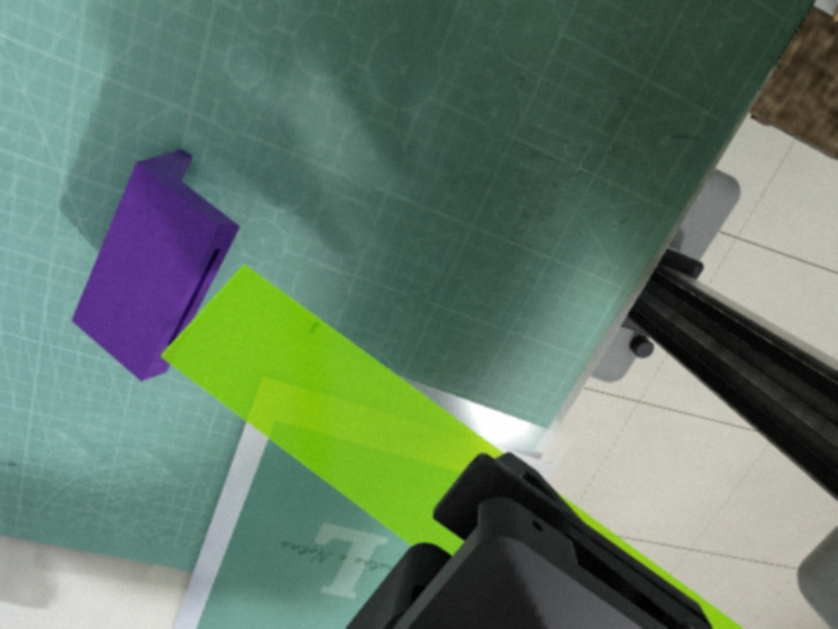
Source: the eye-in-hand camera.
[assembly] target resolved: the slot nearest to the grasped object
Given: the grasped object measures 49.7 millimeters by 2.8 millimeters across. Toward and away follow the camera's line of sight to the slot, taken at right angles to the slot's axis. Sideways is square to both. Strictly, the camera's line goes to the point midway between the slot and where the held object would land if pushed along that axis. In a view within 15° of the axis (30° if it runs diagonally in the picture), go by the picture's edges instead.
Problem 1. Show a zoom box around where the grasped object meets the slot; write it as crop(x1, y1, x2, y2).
crop(130, 140, 510, 520)
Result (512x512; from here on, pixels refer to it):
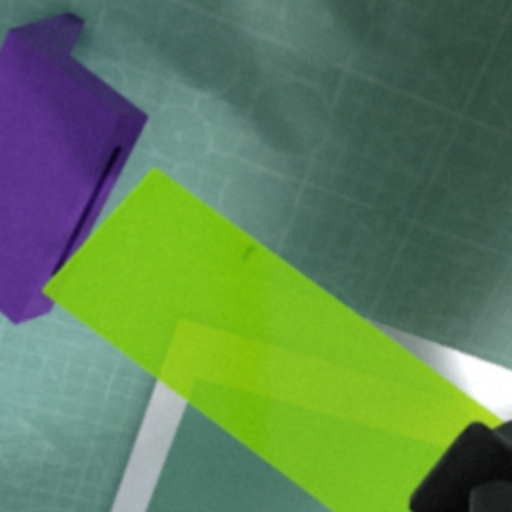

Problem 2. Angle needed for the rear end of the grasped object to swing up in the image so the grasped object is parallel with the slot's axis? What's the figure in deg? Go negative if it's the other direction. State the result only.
-3

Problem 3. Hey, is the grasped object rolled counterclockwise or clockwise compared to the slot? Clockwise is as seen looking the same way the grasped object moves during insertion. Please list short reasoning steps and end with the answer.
Across its leading end, its midline runs from (43,290) to (154,168)
Matched to the slot, that would run from (69,287) to (134,162)
So it's rolled about 34° clockwise
=> Clockwise

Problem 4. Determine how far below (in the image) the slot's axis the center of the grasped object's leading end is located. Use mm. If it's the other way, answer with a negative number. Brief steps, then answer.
Leading end at (100,227), slot at (85,213)
Gap along the axis ≈ 6.7 mm
Pushed straight in, it lands at (85,214)
Its miss has a component of 0.9 px down in the image
Scale that way ≈ 3.37 px/mm
Offset = 0.9 / 3.37 = 0.3 mm
=> 0.3

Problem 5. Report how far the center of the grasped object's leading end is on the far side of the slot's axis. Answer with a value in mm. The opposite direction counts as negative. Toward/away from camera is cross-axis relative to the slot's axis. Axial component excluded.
0.1

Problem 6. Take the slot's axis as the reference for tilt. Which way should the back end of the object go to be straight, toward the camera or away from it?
Toward the camera, by 4°.

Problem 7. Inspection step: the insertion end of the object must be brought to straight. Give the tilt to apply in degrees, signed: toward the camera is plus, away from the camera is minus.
-4°
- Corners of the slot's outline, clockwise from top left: (115,146), (123,146), (58,274), (50,277)
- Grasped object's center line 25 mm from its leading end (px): (164,274)
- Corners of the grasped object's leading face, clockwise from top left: (153,167), (155,170), (45,291), (41,289)
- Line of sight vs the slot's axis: 61°
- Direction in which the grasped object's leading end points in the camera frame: [-0.81, -0.58, 0.06]
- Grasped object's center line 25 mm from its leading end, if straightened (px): (160,276)
